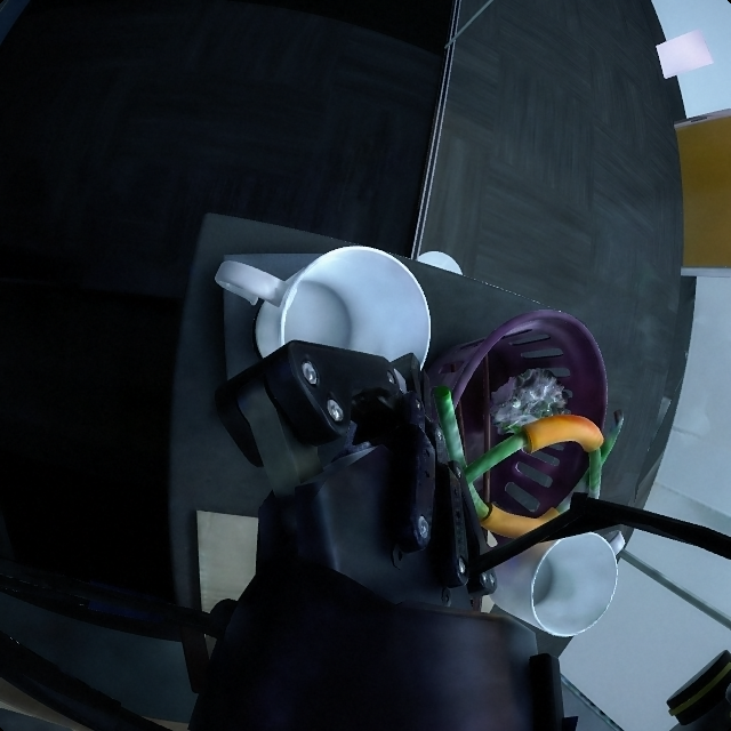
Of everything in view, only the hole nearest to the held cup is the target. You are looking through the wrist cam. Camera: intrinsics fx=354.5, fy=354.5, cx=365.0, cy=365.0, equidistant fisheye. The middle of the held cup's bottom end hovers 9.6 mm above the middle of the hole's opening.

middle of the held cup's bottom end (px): (303, 330)
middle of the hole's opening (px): (301, 334)
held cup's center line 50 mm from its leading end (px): (334, 330)
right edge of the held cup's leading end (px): (348, 328)
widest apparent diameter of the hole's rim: 101 px
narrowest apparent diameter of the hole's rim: 96 px
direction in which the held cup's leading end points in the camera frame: [-0.48, -0.10, 0.87]
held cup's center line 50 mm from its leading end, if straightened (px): (315, 336)
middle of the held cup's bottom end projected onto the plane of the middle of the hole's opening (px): (302, 329)
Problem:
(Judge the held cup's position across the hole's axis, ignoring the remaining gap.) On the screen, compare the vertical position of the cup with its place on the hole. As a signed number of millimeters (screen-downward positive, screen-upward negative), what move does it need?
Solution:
+3 mm
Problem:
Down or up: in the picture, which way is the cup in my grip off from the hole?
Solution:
up
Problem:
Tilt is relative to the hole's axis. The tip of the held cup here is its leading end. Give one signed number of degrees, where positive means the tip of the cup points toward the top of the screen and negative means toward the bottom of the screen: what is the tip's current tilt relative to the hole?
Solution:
-3
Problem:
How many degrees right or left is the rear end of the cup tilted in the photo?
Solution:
12° right.
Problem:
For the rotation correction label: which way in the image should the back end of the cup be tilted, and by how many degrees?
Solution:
Left, 12°
